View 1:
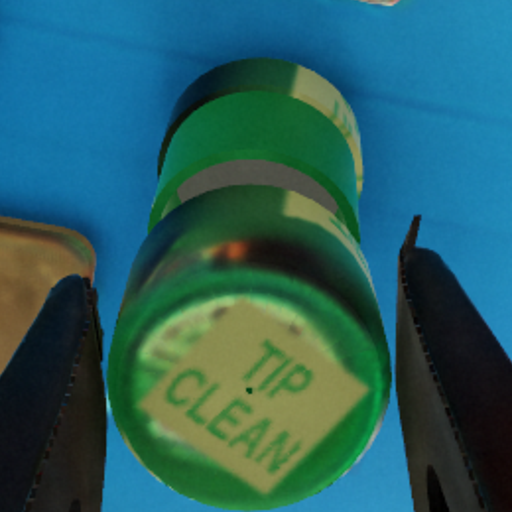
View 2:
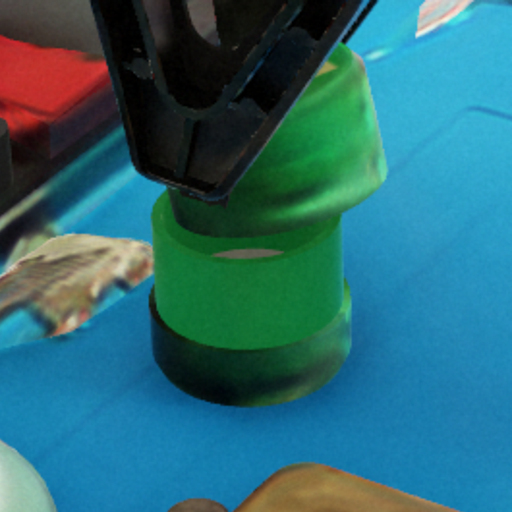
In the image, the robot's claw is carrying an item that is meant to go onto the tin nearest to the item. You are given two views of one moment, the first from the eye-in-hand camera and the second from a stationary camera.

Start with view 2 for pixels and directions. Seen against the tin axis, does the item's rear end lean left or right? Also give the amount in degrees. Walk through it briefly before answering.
Leading end at [280, 189]
10 mm back along its center line: [264, 122]
If it were straight, that would be at [278, 126]
The difference has a component of 13.2 px left
At about 7.43 px/mm, that's 13.2 / 7.43 = 1.8 mm
Its rear end leans asin(1.8 / 10) = 10° that way, so its leading end points right
=> left, 10°
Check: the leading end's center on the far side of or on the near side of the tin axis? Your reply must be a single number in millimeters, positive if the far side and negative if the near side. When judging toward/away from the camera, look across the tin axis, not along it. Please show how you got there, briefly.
View 2: leading end at [280, 189], tin at [246, 212]
View 1: leading end at [249, 303], tin at [253, 241]
Let g be the gap along the axis, d the offset away from view 2's camera, and s the offset to the right in view 2
s ≈ 4.7 mm
In view 2 it looks 2.9 mm out along the axis: 0.85 g + 0.52 d = 2.9
In view 1 it looks 0.3 mm across the axis (right is positive): 0.88 d + 0.48 s = 0.3
Solving: g = 4.8 mm, d = -2.2 mm
=> -2.2
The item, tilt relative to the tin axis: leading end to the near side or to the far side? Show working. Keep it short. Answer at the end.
Leading end at [280, 189]
10 mm back along its center line: [264, 122]
If it were straight, that would be at [278, 126]
The difference has a component of 5.7 px to the far side
At about 3.75 px/mm, that's 5.7 / 3.75 = 1.5 mm
Its rear end leans asin(1.5 / 10) = 9° that way, so its leading end points to the near side
=> near side
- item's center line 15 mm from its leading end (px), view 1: [249, 378]
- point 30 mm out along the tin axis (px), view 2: [238, 19]
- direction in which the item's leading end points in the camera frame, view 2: [0.22, 0.88, 0.43]
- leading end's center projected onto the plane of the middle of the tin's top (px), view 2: [281, 220]
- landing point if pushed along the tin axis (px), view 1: [252, 275]
